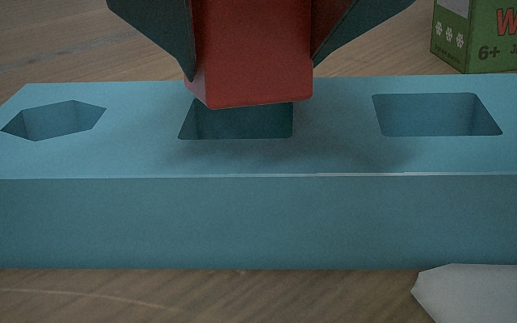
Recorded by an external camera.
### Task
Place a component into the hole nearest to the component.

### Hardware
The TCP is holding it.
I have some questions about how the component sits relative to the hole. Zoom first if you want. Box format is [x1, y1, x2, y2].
[110, 0, 340, 230]
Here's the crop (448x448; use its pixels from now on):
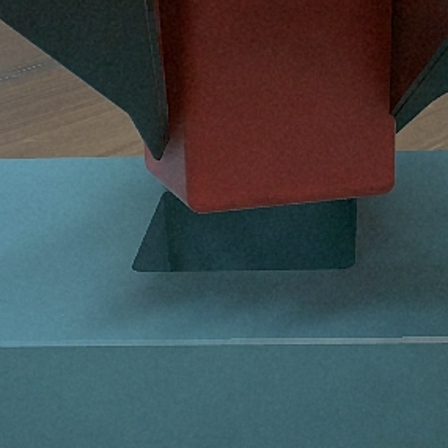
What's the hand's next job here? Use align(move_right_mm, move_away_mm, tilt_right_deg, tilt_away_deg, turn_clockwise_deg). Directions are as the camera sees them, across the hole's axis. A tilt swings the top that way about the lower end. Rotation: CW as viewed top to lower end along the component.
align(-3.2, -6.1, -2, -8, 23)
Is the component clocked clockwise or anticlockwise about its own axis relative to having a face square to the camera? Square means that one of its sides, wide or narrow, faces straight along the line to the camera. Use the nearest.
Anticlockwise
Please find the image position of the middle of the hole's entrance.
x=251, y=226
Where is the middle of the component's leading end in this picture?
x=264, y=184
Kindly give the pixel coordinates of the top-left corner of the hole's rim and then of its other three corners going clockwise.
x=164, y=189, x=357, y=186, x=355, y=269, x=128, y=272
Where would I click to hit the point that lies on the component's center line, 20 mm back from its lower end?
x=261, y=85
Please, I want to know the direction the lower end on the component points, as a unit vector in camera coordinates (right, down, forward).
[0.02, 0.95, 0.32]
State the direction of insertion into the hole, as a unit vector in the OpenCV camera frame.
[0.04, 0.89, 0.46]
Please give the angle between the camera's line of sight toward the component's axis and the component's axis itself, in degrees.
77
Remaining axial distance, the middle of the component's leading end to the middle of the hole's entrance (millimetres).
6 mm
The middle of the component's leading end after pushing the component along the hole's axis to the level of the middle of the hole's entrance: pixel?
x=266, y=213
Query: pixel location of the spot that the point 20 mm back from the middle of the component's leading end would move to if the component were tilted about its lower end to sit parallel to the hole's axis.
x=259, y=88
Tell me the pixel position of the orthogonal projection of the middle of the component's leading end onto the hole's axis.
x=249, y=196
